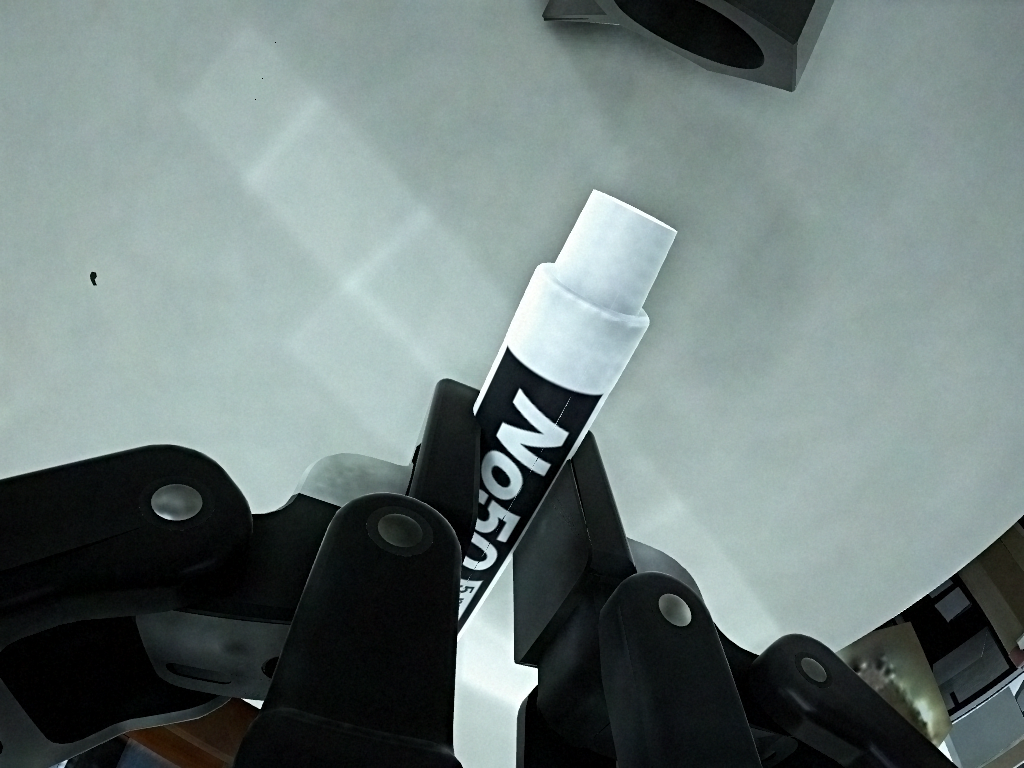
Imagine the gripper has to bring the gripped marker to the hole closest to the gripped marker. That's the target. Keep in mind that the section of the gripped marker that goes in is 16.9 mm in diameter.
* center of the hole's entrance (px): (688, 27)
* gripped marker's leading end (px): (635, 210)
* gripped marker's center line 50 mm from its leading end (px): (491, 492)
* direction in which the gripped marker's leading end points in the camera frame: [0.39, -0.81, -0.45]
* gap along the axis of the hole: 26.6 mm
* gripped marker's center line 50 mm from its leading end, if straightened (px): (491, 492)
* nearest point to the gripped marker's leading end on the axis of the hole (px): (608, 195)
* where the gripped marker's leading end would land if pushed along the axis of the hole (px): (720, 34)
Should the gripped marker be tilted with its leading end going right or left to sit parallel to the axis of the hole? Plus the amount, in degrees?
0 degrees
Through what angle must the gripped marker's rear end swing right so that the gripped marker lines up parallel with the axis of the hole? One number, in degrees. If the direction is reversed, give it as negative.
0
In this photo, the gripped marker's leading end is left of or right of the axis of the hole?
right
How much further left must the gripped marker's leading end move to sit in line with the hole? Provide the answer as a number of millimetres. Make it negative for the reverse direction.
4.1
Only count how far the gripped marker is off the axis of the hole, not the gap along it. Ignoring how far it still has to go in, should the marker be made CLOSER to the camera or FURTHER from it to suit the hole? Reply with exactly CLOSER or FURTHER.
FURTHER
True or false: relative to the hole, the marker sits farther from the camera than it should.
False
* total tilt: 0 degrees
